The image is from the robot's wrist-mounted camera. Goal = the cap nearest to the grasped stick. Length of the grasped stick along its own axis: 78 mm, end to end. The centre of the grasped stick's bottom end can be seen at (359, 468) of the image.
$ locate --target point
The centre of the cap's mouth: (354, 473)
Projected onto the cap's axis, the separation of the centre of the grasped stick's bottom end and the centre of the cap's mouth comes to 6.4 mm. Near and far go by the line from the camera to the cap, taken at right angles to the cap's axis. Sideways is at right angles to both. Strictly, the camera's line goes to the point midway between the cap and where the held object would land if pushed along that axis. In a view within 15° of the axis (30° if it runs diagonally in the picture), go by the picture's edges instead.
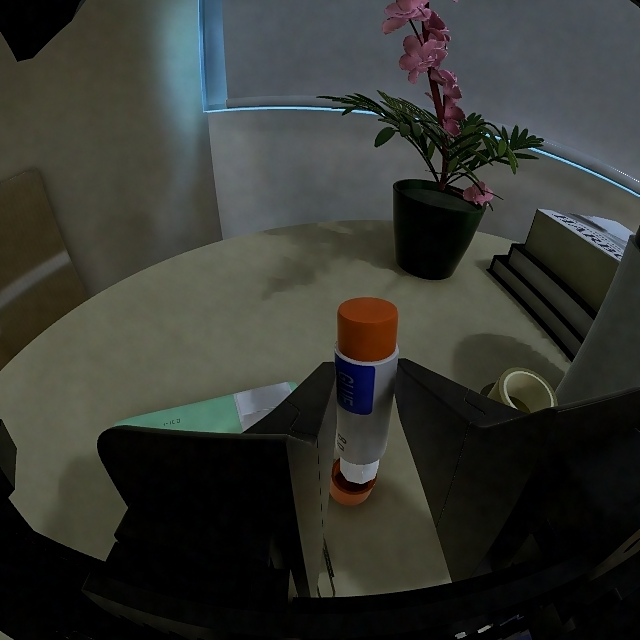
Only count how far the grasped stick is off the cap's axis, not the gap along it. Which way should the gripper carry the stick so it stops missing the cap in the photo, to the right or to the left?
It should carry it to the left.
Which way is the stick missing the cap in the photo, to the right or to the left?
It's missing it to the right.
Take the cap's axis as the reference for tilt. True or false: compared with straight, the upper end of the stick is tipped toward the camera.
False
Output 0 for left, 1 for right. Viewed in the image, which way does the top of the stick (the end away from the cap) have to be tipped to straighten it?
1
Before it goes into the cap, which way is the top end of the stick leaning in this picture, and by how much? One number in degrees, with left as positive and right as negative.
9°
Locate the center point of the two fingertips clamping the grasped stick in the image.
(360, 374)
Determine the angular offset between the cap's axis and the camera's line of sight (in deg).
23
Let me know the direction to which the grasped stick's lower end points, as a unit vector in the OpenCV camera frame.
[0.04, 0.89, 0.46]
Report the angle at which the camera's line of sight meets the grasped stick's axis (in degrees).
36
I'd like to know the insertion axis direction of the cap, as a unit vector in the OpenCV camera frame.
[-0.03, 0.76, 0.65]
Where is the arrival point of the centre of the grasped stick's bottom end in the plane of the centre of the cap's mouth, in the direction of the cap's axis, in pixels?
(357, 473)
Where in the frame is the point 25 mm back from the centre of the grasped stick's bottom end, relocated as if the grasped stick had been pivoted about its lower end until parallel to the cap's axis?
(368, 443)
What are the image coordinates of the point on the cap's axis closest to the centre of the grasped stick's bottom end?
(355, 468)
